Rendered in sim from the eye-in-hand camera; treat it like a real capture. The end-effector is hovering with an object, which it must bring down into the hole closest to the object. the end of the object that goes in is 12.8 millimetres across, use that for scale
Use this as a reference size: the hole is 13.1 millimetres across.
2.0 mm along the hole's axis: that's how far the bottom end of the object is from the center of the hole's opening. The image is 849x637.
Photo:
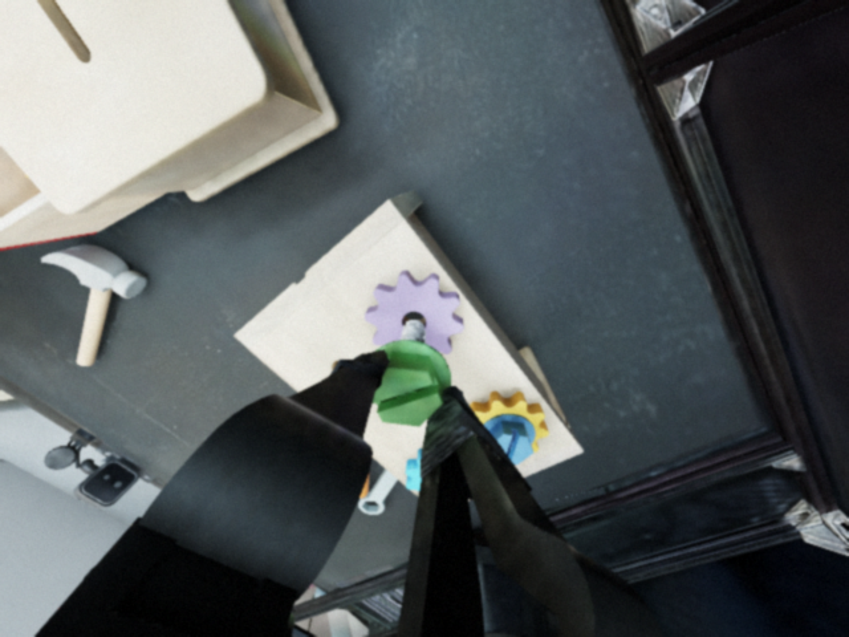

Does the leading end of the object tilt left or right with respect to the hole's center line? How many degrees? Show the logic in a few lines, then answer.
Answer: Leading end at (414, 328)
50 mm back along its center line: (405, 382)
If it were straight, that would be at (402, 389)
The difference has a component of 1.3 px right
At about 2.62 px/mm, that's 1.3 / 2.62 = 0.5 mm
Its tail end leans asin(0.5 / 50) = 1° that way, so its leading end points left
Final answer: left, 1°
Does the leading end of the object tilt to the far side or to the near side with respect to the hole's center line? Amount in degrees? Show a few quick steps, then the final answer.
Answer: If it were straight, the object would be seen about 28° from end-on
It's seen about 24° from end-on
Its tail end leans 28 - 24 = 4° to the near side, so its leading end points to the far side
Final answer: far side, 4°
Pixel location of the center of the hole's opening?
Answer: (414, 322)
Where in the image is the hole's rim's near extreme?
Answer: (416, 311)
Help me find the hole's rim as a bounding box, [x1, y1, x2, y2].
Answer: [401, 311, 426, 333]
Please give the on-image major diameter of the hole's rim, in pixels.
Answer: 25 px
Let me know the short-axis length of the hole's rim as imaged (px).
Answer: 22 px
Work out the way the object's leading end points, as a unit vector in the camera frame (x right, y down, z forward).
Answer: [0.03, -0.38, 0.93]
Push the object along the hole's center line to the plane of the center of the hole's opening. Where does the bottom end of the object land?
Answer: (414, 326)
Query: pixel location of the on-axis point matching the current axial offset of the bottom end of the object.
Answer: (413, 324)
